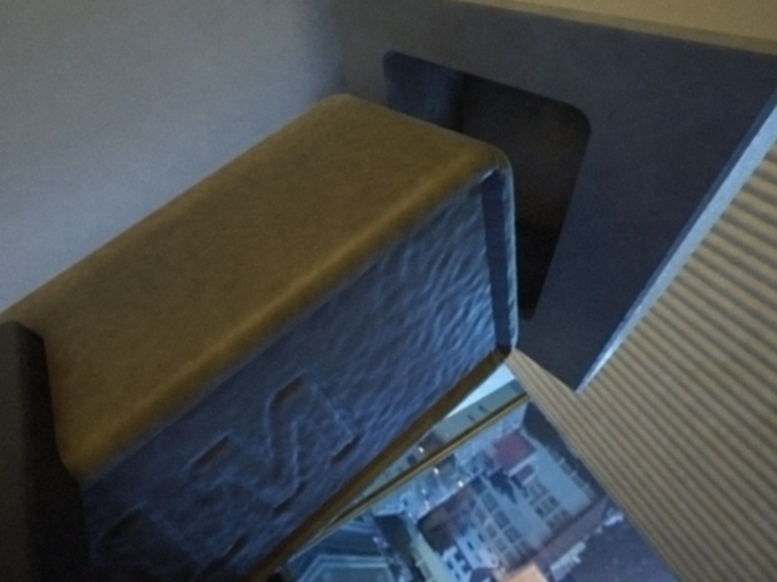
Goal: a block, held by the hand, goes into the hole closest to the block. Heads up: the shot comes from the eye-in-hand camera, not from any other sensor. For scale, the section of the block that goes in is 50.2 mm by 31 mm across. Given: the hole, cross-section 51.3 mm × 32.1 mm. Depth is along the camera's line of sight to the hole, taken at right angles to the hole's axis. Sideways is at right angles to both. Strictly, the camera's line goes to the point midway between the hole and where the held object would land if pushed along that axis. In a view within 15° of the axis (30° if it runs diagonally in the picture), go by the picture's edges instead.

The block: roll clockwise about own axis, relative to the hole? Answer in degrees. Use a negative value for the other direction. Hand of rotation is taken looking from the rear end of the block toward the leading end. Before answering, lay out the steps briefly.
Across its leading end, its midline runs from [386, 186] to [522, 264]
Matched to the hole, that would run from [384, 178] to [522, 272]
So it's rolled about 8° counterclockwise
=> -8
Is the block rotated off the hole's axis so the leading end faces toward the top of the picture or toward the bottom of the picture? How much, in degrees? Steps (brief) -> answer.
Leading end at [443, 218]
50 mm back along its center line: [201, 410]
If it were straight, that would be at [209, 428]
The difference has a component of 18.7 px toward the top of the picture
At about 7.05 px/mm, that's 18.7 / 7.05 = 2.7 mm
Its rear end leans asin(2.7 / 50) = 3° that way, so its leading end points toward the bottom of the picture
=> down, 3 degrees
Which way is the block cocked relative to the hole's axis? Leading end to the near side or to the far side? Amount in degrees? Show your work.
If it were straight, the block would be seen about 61° from end-on
It's seen about 63° from end-on
Its rear end leans 63 - 61 = 2° to the far side, so its leading end points to the near side
=> near side, 2 degrees
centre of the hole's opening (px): [463, 201]
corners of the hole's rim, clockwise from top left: [380, 46], [598, 112], [530, 326], [405, 239]
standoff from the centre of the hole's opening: 5.1 mm
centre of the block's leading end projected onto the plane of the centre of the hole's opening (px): [463, 201]
